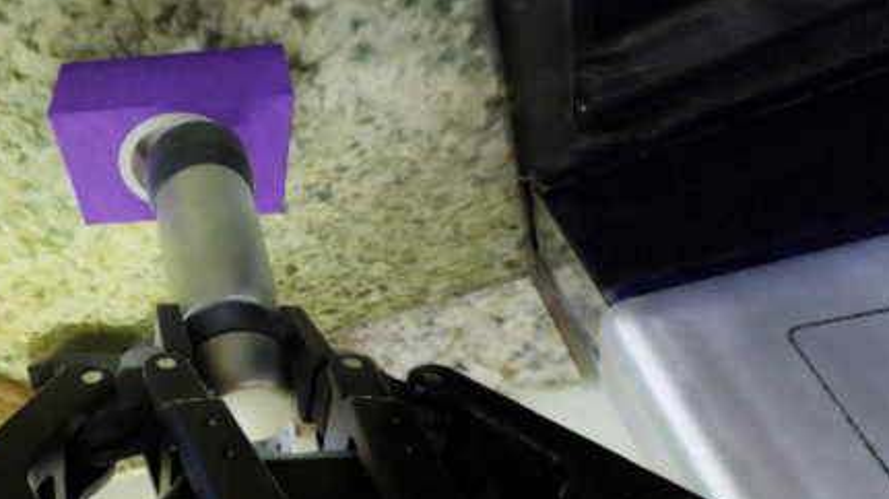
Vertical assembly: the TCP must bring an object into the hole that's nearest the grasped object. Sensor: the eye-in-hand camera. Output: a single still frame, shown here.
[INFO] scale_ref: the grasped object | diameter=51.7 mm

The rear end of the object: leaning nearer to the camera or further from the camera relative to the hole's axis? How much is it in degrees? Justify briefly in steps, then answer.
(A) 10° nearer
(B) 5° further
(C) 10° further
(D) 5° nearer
If it were straight, the object would be seen about 40° from end-on
It's seen about 30° from end-on
Its rear end leans 40 - 30 = 10° nearer to the camera, so its leading end points further from the camera
Answer: A
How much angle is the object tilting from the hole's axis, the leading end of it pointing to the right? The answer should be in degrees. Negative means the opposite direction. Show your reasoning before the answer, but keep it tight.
Leading end at (196, 169)
50 mm back along its center line: (208, 228)
If it were straight, that would be at (198, 245)
The difference has a component of 9.6 px to the right
At about 2.35 px/mm, that's 9.6 / 2.35 = 4.1 mm
Its rear end leans asin(4.1 / 50) = 5° that way, so its leading end points to the left
Answer: -5
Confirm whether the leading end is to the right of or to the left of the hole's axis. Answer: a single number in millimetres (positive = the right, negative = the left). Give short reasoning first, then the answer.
Leading end at (196, 169), hole at (179, 165)
Gap along the axis ≈ 29.5 mm
Pushed straight in, it lands at (196, 132)
Its miss has a component of 16.4 px to the right
Scale that way ≈ 1.83 px/mm
Offset = 16.4 / 1.83 = 9.0 mm
Answer: 9.0
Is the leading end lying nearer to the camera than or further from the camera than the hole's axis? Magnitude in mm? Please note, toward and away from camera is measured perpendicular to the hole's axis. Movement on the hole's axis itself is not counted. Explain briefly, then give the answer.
Leading end at (196, 169), hole at (179, 165)
Gap along the axis ≈ 29.5 mm
Pushed straight in, it lands at (196, 132)
Its miss has a component of 33.2 px nearer to the camera
Scale that way ≈ 1.48 px/mm
Offset = 33.2 / 1.48 = 22.4 mm
Answer: 22.4 mm nearer
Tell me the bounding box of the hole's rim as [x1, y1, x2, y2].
[130, 123, 229, 201]
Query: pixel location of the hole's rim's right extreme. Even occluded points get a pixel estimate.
(229, 164)
